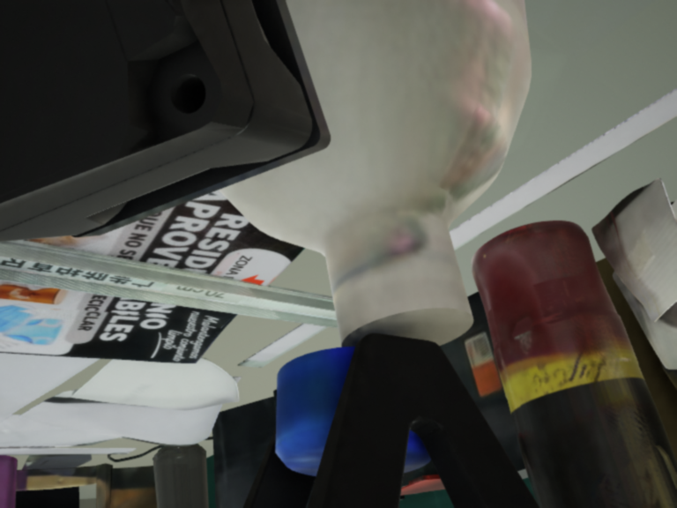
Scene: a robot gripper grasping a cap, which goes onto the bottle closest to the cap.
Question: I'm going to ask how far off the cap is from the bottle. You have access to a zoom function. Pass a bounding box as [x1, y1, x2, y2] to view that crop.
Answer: [180, 88, 600, 508]
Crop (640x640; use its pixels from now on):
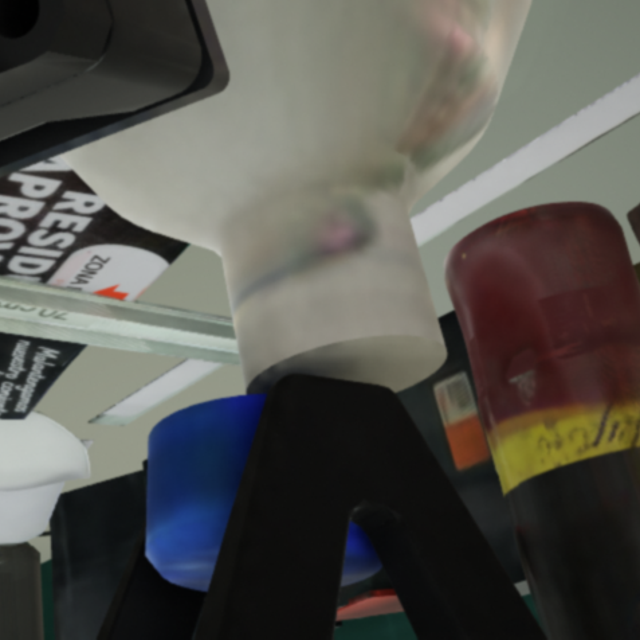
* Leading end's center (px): x=265, y=440
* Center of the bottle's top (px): x=346, y=376
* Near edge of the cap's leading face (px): x=252, y=394
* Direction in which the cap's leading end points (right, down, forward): [-0.03, -0.85, 0.52]
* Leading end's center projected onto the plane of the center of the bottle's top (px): x=259, y=405
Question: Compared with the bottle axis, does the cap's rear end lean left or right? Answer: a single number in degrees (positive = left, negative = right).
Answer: 8
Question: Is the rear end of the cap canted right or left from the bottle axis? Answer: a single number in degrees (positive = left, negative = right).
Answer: 8
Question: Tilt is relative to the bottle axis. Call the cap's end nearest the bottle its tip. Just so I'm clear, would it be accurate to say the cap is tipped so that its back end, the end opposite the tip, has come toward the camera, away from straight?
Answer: Yes
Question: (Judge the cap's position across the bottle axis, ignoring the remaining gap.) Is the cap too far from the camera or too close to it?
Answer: Too far from the camera, by 4.1 mm.
